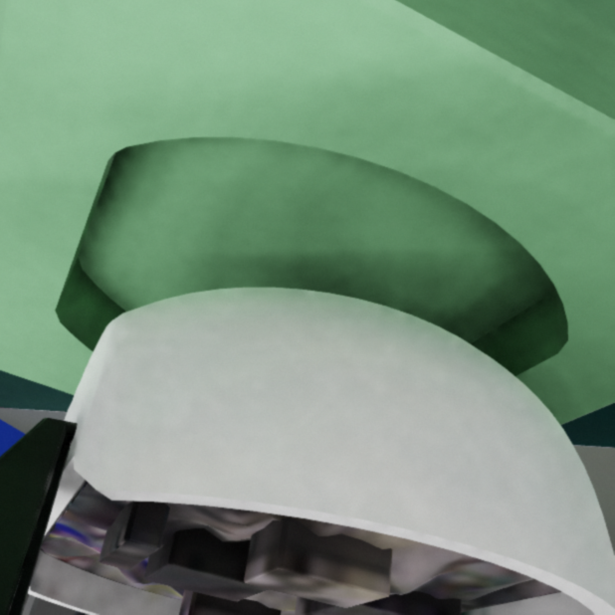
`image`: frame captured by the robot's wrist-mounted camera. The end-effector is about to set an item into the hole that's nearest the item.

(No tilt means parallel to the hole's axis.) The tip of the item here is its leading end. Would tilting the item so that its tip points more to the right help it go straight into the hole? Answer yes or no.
yes
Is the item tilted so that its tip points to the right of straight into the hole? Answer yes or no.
no
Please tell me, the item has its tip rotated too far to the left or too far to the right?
Too far to the left.
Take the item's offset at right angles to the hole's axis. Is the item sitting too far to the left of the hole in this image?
No
